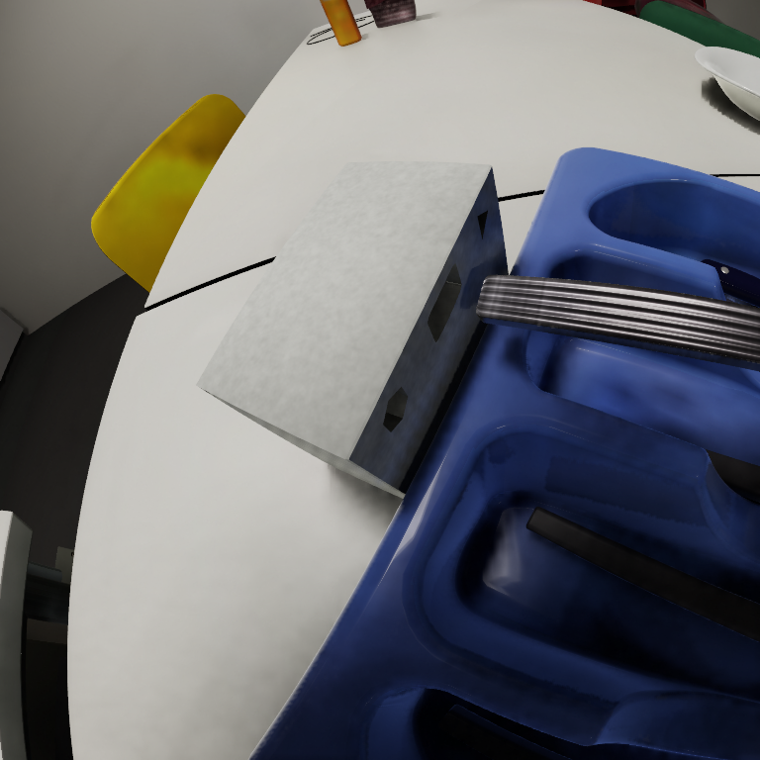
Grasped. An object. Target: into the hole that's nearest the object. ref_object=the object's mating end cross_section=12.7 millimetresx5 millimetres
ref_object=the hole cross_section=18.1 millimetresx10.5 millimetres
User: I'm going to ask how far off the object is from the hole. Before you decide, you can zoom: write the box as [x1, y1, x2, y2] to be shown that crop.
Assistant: [380, 80, 680, 380]
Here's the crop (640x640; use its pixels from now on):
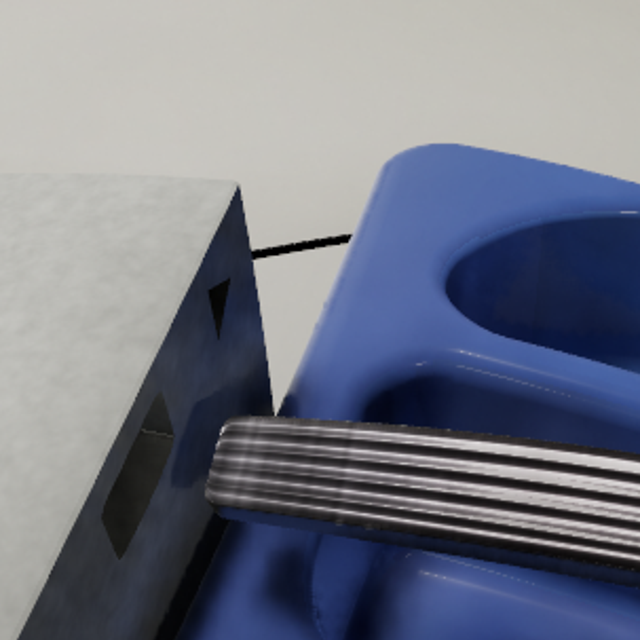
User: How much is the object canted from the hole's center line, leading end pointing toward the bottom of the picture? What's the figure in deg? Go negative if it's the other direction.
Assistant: +6
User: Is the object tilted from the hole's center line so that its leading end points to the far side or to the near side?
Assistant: far side
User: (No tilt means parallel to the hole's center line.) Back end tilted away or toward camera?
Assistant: toward
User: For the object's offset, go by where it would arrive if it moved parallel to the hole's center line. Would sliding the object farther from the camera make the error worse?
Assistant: Yes
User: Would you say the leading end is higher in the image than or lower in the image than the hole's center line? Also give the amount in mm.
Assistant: higher, 3 mm
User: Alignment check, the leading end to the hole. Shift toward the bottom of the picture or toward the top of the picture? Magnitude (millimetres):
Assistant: down, 3 mm
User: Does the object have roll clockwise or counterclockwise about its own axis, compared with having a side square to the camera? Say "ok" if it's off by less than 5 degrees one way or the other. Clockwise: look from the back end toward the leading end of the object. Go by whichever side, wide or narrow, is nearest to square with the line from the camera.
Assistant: clockwise
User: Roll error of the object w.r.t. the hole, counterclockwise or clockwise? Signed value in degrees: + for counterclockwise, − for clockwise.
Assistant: +10
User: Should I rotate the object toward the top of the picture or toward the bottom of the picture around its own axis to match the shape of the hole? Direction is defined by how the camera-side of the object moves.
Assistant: up
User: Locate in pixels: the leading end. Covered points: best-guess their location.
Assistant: (219, 465)
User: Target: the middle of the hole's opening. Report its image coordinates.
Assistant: (141, 475)
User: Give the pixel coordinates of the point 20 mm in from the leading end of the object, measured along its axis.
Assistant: (387, 483)
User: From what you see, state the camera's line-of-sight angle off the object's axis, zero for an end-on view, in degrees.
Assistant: 65 degrees
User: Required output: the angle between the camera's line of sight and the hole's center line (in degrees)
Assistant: 68 degrees
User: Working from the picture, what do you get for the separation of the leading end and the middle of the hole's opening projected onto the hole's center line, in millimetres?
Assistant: 7 mm
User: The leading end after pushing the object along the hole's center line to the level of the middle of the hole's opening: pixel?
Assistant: (165, 454)
